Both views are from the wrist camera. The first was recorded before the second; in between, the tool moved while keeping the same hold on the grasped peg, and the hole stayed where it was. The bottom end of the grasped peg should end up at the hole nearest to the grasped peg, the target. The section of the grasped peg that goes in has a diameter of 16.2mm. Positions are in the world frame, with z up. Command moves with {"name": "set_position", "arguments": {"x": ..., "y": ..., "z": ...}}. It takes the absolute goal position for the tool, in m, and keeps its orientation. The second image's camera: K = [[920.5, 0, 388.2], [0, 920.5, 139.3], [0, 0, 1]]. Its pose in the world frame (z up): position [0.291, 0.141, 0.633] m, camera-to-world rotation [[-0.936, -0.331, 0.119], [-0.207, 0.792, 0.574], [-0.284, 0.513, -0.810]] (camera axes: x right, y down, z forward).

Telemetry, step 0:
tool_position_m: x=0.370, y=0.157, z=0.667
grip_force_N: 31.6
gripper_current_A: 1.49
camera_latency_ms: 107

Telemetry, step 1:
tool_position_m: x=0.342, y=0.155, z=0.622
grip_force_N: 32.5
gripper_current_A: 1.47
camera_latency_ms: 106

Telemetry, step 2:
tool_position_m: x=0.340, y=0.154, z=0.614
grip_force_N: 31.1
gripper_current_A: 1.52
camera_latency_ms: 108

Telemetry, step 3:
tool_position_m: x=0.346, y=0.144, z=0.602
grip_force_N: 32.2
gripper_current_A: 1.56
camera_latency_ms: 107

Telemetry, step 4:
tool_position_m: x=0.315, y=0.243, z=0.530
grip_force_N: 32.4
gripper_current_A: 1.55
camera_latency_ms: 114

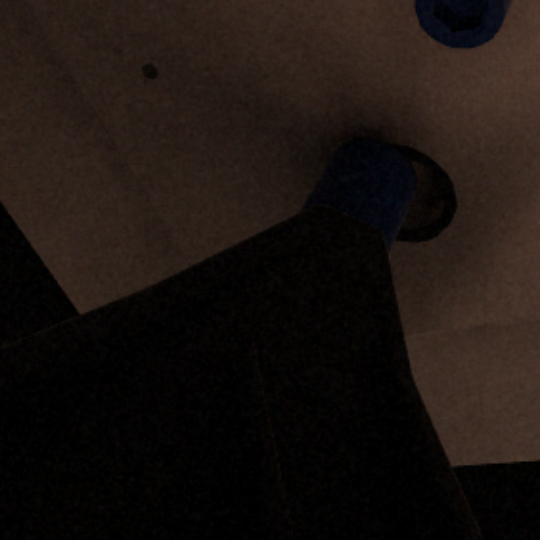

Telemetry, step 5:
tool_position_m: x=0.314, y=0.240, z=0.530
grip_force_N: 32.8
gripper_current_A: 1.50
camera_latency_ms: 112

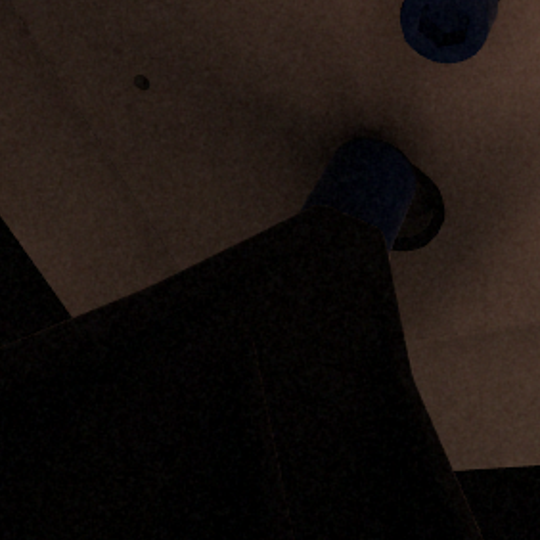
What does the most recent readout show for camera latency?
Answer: 112 ms
